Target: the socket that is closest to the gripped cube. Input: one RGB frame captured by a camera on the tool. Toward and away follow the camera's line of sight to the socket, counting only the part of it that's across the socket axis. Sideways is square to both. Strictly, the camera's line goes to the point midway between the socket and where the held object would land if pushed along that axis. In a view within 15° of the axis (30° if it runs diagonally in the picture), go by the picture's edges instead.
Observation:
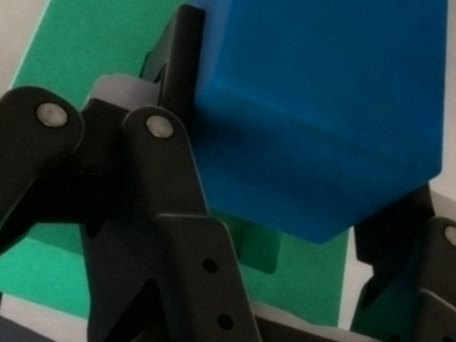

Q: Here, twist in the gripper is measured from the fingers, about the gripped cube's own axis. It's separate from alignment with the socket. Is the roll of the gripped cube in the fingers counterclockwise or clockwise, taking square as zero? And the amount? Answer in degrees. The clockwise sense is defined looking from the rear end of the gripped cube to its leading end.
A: 0°
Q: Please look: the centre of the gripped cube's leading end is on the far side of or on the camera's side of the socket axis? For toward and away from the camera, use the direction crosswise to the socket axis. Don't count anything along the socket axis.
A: camera's side
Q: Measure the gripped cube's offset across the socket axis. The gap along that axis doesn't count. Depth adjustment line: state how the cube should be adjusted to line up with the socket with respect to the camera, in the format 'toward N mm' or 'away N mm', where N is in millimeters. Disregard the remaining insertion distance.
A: away 6 mm
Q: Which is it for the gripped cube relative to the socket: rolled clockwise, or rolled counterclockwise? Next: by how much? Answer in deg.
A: 1° counterclockwise
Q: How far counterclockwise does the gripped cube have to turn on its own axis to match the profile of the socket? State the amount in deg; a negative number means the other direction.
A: -1
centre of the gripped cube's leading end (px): (247, 125)
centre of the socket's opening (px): (208, 159)
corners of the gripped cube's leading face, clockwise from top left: (177, 10), (342, 80), (321, 248), (128, 180)
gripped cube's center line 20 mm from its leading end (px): (283, 90)
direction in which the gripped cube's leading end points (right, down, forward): [-0.46, 0.47, 0.76]
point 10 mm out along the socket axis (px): (223, 145)
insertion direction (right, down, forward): [-0.47, 0.47, 0.74]
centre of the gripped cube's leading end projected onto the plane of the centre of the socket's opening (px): (196, 172)
